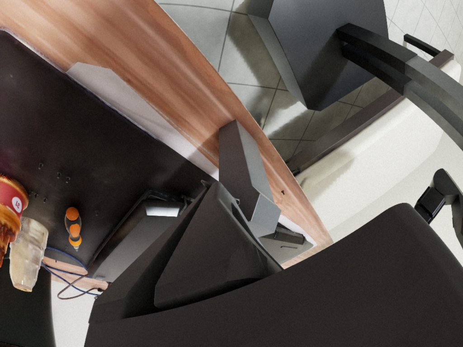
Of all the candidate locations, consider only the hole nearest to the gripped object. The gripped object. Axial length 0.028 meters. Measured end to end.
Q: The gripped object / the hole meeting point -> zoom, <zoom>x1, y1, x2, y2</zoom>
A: <zoom>180, 170, 280, 270</zoom>
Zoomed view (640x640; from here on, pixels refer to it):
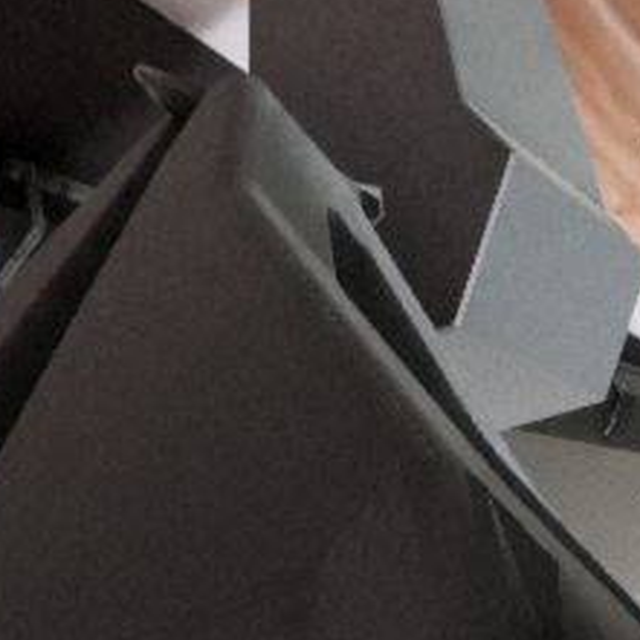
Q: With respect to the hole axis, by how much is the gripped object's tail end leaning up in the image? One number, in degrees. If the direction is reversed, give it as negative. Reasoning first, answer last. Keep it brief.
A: Leading end at x=341, y=202
20 mm back along its center line: x=203, y=112
If it were straight, that would be at x=200, y=118
The difference has a component of 6.8 px up in the image
At about 12.82 px/mm, that's 6.8 / 12.82 = 0.5 mm
Its tail end leans asin(0.5 / 20) = 1° that way, so its leading end points down in the image
Answer: +1
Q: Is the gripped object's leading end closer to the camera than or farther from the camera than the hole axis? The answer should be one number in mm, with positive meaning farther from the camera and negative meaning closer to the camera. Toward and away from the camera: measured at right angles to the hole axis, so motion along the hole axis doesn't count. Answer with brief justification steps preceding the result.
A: Leading end at x=341, y=202, hole at x=358, y=209
Gap along the axis ≈ 5.7 mm
Pushed straight in, it lands at x=375, y=222
Its miss has a component of 21.0 px closer to the camera
Scale that way ≈ 8.5 px/mm
Offset = 21.0 / 8.5 = 2.5 mm
Answer: -2.5
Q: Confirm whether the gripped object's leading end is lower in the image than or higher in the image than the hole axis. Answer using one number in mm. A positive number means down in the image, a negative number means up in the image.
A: +0.2
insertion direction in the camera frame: [0.55, 0.42, 0.72]
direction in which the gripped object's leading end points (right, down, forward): [0.54, 0.45, 0.71]
